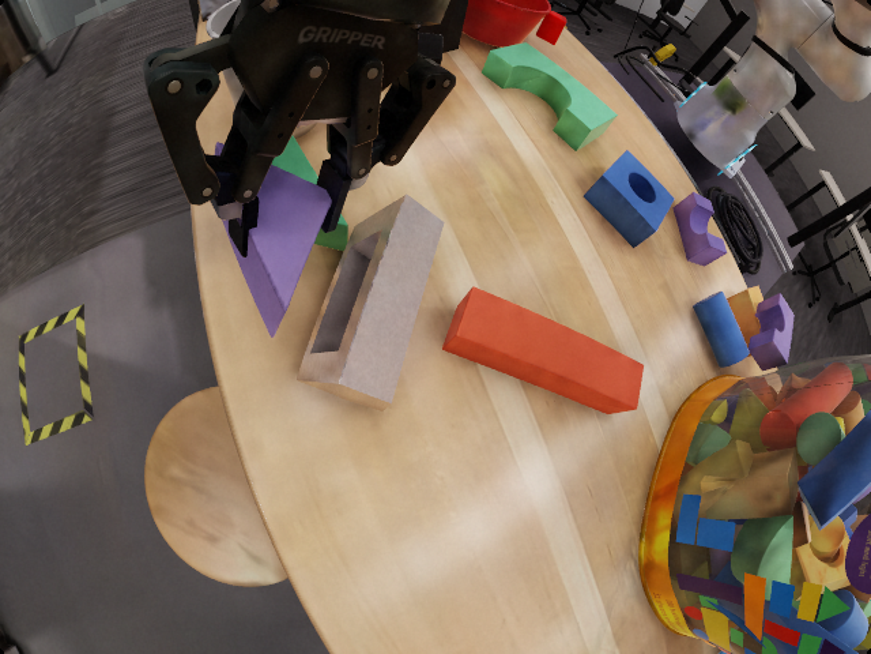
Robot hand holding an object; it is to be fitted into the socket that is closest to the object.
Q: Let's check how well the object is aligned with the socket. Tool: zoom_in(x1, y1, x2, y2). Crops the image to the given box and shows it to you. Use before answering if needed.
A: zoom_in(140, 80, 500, 440)
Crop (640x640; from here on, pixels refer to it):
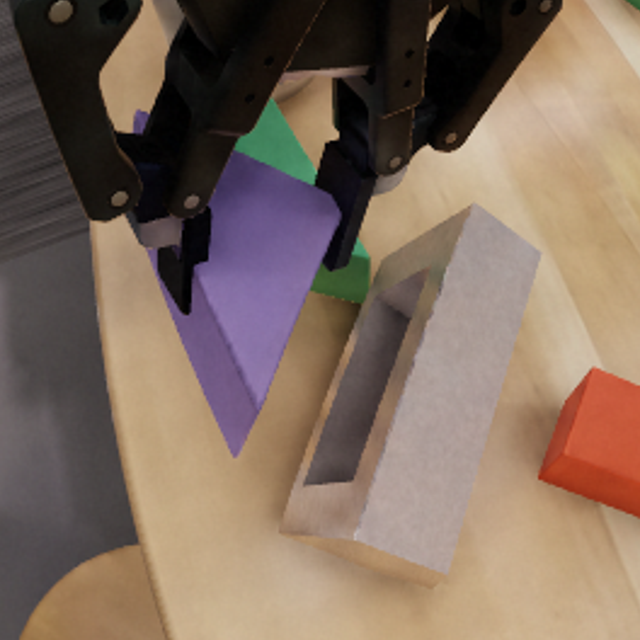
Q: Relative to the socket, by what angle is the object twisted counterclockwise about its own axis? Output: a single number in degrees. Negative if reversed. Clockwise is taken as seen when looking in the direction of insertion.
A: +11.0
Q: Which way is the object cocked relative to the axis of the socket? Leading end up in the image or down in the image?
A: up
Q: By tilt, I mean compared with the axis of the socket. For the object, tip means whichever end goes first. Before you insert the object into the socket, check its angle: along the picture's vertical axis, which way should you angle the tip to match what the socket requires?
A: Down
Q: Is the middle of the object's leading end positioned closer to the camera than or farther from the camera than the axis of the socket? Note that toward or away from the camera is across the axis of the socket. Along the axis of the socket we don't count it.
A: closer
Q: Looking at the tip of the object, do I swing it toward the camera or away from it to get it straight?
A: Away
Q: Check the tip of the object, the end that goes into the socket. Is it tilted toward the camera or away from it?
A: Toward the camera
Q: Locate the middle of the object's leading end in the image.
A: (291, 326)
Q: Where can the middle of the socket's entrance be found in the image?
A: (364, 375)
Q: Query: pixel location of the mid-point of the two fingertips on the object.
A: (254, 274)
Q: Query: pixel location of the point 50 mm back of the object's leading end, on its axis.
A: (140, 260)
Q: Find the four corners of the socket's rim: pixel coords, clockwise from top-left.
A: (374, 295), (432, 263), (353, 481), (302, 486)
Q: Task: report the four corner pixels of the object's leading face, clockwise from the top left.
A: (349, 202), (261, 409), (236, 459), (313, 269)
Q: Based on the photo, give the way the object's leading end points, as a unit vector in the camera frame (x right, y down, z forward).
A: [0.83, 0.37, 0.41]
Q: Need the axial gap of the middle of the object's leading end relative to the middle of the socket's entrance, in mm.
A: 32.3 mm
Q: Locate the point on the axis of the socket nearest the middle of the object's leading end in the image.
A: (280, 330)
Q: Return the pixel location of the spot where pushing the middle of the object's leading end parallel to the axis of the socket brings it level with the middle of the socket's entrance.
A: (379, 375)
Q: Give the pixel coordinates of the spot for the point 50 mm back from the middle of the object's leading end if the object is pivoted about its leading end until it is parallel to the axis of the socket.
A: (143, 245)
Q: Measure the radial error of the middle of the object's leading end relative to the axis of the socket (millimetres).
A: 11.8 mm
